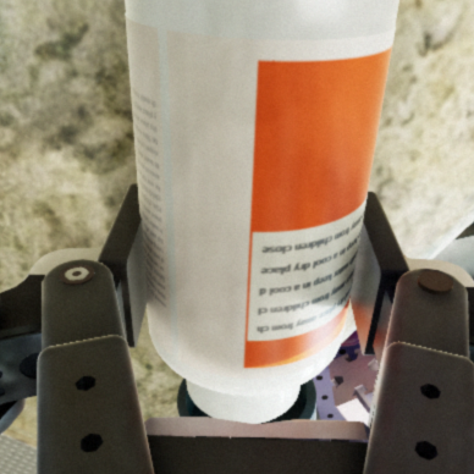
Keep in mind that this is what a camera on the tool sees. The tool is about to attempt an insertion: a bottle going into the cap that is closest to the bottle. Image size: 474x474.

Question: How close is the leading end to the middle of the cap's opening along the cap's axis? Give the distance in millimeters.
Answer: 6 mm
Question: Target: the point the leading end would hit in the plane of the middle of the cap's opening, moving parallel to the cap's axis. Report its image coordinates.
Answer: [244, 394]
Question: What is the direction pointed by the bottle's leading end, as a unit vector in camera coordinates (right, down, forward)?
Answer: [-0.04, 0.86, 0.51]
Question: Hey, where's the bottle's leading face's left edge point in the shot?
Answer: [186, 379]
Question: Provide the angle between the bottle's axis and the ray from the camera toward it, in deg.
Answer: 45°
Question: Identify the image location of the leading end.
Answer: [243, 379]
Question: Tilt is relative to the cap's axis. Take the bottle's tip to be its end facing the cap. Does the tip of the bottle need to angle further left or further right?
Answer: Further right
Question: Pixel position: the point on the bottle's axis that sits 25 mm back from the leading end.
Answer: [246, 307]
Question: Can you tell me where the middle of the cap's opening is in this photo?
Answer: [246, 391]
